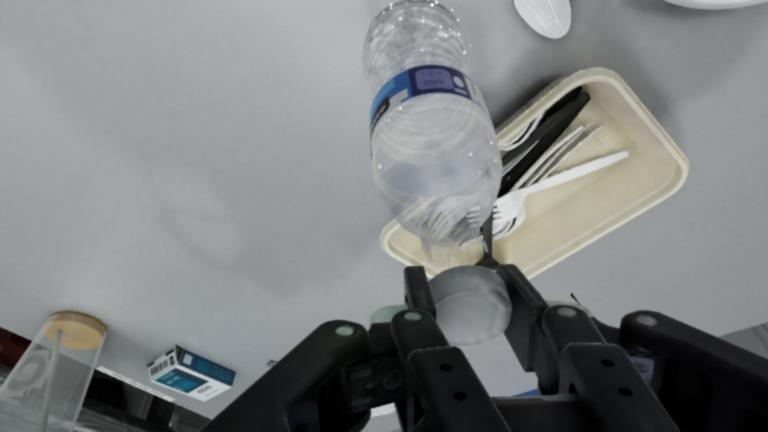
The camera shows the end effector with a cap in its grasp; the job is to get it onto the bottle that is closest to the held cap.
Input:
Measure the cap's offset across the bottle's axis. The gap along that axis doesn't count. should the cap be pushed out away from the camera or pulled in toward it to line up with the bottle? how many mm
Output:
pushed out away from the camera, 3.2 mm
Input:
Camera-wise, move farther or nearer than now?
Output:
Farther
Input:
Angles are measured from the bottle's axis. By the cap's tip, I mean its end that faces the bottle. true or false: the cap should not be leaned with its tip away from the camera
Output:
true
